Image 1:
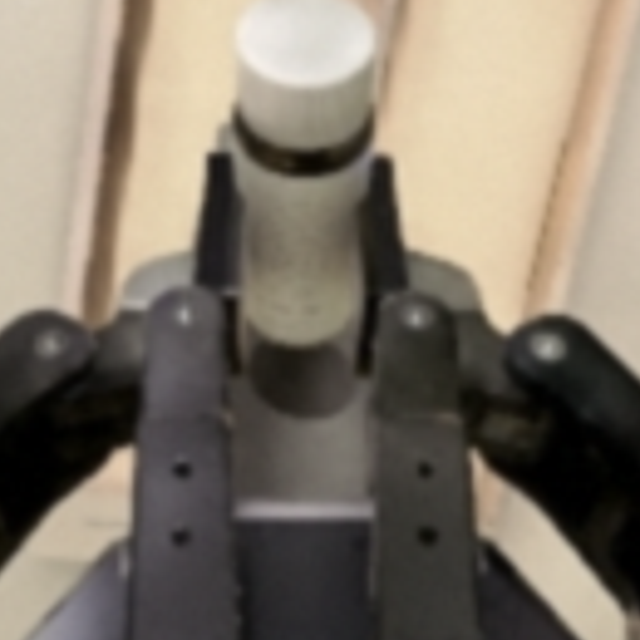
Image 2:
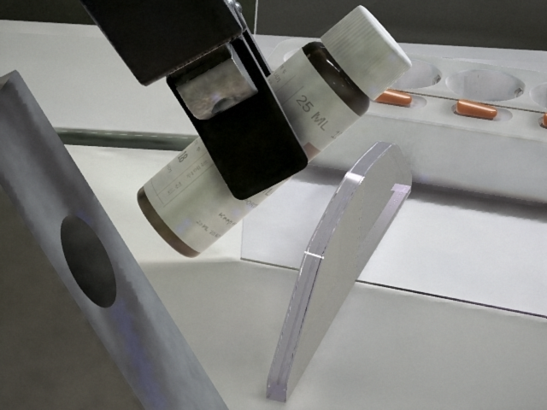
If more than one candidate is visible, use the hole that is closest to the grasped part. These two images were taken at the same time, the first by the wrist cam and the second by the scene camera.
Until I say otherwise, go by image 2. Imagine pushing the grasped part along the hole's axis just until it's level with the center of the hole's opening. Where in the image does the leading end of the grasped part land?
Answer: (97, 257)

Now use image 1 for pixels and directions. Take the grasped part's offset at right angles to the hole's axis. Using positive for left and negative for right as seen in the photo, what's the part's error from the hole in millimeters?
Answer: +6 mm

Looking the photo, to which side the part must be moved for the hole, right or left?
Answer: Right

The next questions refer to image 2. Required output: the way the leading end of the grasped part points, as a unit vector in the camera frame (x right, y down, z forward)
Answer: [-0.75, 0.64, 0.18]

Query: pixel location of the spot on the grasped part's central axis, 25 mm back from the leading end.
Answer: (233, 166)

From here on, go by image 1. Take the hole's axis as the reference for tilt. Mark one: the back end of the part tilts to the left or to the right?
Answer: left

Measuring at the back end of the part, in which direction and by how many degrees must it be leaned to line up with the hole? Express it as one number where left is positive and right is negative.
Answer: -8.1°

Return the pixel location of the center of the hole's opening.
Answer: (302, 373)

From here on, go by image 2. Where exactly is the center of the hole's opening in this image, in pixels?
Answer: (88, 261)

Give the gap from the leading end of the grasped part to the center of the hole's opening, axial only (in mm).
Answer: 21

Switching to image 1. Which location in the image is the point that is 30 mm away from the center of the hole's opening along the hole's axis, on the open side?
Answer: (334, 287)

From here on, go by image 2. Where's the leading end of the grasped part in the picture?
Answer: (163, 226)

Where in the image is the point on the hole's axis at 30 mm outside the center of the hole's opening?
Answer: (185, 217)

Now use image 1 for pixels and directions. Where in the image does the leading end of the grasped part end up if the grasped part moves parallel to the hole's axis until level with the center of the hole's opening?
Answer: (278, 363)

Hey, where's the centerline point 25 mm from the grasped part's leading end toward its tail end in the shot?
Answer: (300, 239)

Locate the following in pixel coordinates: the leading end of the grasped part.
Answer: (298, 304)

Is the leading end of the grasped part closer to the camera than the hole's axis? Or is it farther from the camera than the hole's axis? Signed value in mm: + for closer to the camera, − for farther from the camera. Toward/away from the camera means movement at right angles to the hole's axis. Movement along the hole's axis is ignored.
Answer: -1

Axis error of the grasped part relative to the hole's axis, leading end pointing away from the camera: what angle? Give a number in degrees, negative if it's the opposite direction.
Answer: 15.2
